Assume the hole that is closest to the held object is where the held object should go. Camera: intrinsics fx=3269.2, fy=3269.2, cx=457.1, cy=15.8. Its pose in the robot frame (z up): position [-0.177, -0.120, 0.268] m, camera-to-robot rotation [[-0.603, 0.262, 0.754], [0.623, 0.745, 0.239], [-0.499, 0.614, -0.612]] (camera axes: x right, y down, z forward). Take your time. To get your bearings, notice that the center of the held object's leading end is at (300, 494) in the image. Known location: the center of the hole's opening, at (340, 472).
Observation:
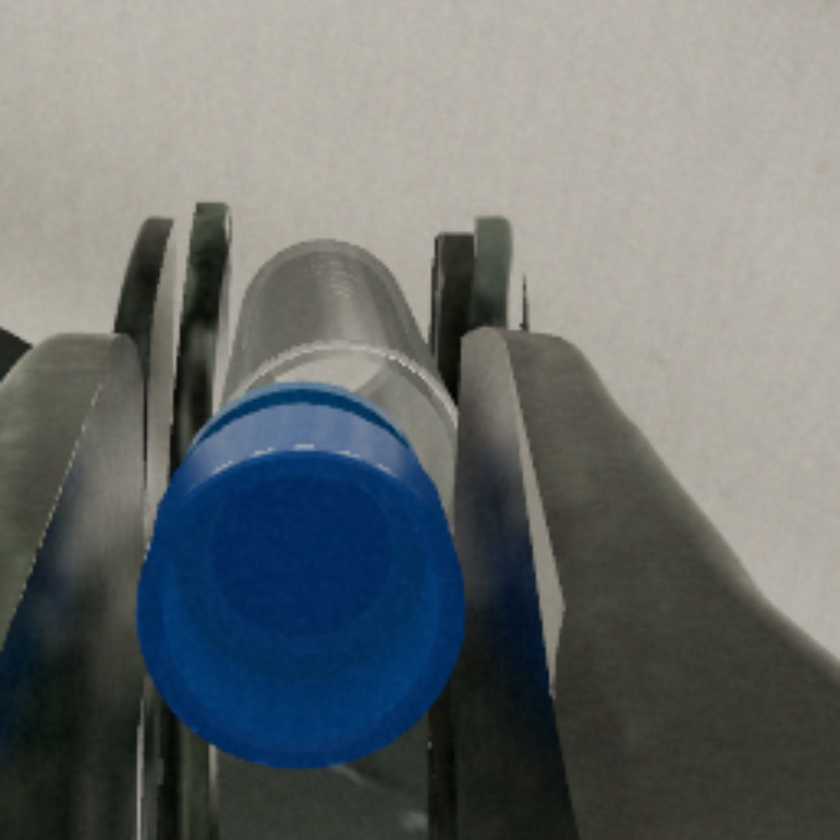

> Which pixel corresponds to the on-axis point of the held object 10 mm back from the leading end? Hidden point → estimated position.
(301, 561)
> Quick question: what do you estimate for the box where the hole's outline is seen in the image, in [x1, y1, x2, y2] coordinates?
[215, 348, 464, 596]
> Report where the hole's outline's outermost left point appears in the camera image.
(214, 473)
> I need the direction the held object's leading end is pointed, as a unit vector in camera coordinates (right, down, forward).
[-0.05, -0.13, 0.99]
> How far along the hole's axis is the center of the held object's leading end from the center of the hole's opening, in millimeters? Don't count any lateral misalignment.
Unclear when looking along the axis: probably 0 to 11 mm. A look from the side would settle it.
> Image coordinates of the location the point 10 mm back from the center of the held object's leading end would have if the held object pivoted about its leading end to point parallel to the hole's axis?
(301, 529)
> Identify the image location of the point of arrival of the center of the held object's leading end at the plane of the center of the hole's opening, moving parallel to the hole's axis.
(300, 479)
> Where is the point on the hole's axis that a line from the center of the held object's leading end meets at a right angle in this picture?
(341, 486)
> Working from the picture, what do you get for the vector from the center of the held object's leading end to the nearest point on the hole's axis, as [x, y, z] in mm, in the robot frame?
[-1.1, 0.9, -1.1]
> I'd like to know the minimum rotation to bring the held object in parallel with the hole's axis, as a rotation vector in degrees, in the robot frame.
[4, -5, 4]
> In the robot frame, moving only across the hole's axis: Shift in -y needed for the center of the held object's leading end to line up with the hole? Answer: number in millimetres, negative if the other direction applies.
-0.9
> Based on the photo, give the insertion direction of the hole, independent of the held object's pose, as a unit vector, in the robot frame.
[0.78, 0.21, -0.59]
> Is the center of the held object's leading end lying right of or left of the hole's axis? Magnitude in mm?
1.8 mm left
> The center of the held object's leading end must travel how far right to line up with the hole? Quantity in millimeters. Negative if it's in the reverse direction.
1.8
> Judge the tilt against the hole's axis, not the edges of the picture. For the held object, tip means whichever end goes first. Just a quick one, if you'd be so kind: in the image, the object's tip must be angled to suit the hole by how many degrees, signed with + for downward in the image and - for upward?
+8°
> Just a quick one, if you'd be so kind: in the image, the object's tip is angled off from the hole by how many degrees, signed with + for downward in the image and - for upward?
-8°
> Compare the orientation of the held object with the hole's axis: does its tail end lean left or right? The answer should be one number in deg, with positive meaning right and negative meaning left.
0
